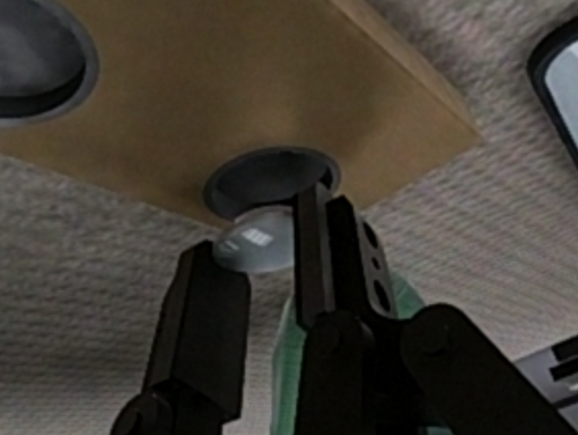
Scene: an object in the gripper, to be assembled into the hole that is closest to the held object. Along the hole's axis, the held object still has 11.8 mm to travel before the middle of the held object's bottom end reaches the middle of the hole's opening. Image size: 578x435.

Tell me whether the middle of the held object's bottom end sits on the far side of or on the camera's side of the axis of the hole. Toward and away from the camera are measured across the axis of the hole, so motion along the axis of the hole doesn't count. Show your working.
Leading end at (267, 224), hole at (273, 189)
Gap along the axis ≈ 11.8 mm
Pushed straight in, it lands at (261, 186)
Its miss has a component of 4.2 px towards the camera
Scale that way ≈ 1.94 px/mm
Offset = 4.2 / 1.94 = 2.2 mm
Answer: camera's side
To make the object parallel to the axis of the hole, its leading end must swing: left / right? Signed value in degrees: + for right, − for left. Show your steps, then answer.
Leading end at (267, 224)
10 mm back along its center line: (273, 259)
If it were straight, that would be at (272, 259)
The difference has a component of 0.7 px right
At about 4.0 px/mm, that's 0.7 / 4.0 = 0.2 mm
Its rear end leans asin(0.2 / 10) = 1° that way, so its leading end points left
Answer: 1
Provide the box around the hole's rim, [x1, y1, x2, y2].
[212, 152, 332, 220]
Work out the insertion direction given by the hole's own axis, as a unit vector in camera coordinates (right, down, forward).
[-0.20, -0.73, 0.65]
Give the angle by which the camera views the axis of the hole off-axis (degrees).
57°
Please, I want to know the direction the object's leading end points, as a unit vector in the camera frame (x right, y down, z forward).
[-0.22, -0.75, 0.63]
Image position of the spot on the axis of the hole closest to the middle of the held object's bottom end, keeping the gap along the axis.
(279, 226)
